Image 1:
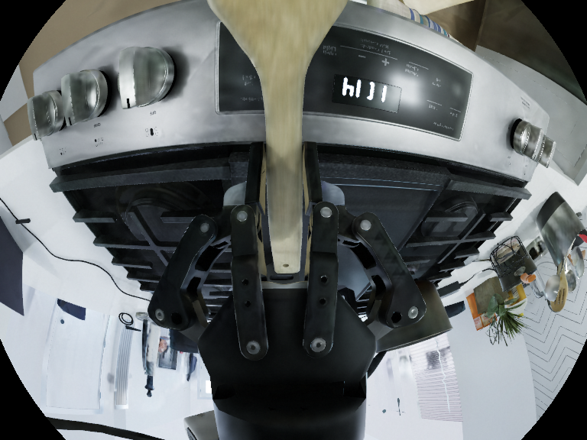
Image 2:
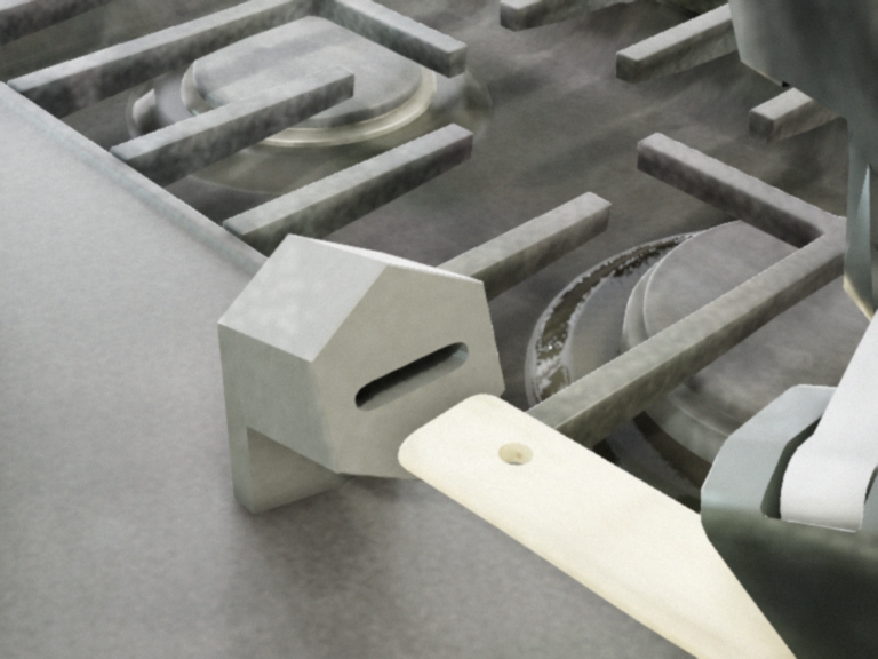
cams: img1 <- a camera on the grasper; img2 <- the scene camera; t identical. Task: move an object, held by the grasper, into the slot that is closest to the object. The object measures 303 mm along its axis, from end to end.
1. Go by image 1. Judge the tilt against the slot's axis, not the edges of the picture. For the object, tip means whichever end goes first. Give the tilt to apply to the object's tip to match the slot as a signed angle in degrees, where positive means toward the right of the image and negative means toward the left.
-11°
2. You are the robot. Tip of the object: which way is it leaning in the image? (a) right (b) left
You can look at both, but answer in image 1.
a
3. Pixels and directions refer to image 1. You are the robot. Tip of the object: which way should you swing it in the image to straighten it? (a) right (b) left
b
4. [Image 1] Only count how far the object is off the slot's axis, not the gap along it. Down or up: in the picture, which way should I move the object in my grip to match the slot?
down
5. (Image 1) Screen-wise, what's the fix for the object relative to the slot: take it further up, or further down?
Take it further down on the screen.
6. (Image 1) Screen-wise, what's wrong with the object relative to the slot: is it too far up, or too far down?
It's too far up on the screen.
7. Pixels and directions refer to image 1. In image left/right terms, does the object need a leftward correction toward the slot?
Yes
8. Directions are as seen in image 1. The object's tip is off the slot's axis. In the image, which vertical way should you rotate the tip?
Up
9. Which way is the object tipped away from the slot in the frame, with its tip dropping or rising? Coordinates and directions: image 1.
dropping
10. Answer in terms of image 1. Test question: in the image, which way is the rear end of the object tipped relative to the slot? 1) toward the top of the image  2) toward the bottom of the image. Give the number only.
1
